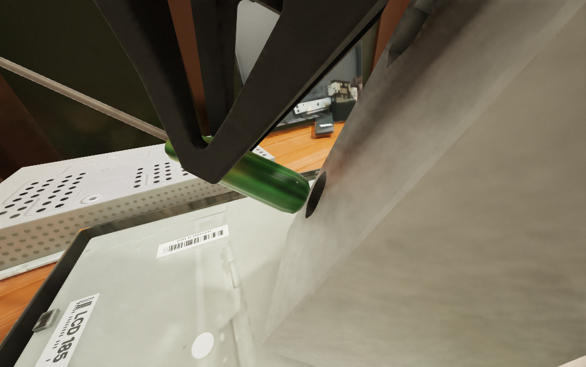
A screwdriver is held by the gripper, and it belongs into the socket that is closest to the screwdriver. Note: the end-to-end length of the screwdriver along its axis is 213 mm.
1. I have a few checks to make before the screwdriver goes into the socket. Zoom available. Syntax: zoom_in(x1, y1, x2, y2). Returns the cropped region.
zoom_in(200, 140, 320, 260)
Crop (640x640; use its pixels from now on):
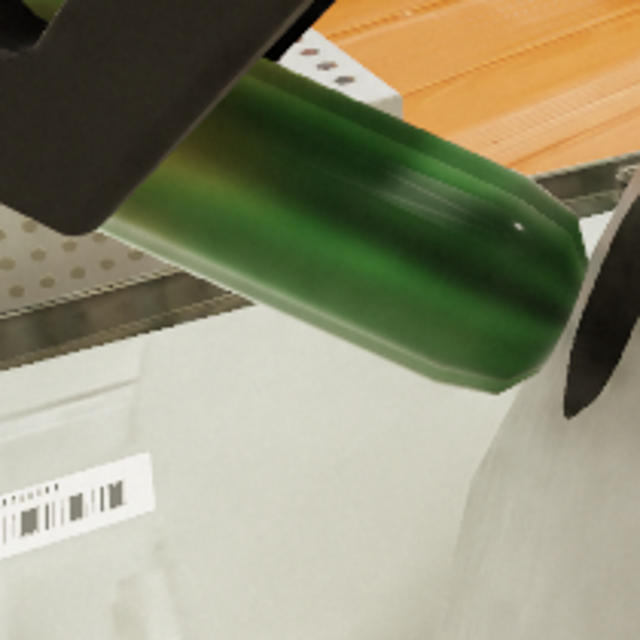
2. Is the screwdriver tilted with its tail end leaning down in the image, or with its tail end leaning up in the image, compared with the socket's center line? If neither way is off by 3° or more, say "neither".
neither
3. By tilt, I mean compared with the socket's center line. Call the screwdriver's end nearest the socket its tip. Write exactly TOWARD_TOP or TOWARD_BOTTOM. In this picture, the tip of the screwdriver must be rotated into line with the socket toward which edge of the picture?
TOWARD_TOP
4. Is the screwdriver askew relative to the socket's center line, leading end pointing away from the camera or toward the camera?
Toward
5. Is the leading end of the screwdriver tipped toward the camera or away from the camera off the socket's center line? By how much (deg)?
Toward, 5°
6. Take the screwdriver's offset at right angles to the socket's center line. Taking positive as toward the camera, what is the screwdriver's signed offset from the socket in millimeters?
-2 mm
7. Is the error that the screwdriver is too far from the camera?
Yes
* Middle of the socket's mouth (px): (616, 291)
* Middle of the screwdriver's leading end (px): (570, 319)
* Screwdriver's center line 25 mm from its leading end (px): (291, 193)
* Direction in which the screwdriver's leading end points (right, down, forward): [0.91, 0.41, -0.01]
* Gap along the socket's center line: 2 mm
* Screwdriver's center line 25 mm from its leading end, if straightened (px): (282, 204)
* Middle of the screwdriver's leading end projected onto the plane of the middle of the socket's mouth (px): (595, 329)
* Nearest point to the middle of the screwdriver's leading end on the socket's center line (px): (590, 280)
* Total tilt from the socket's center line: 5°
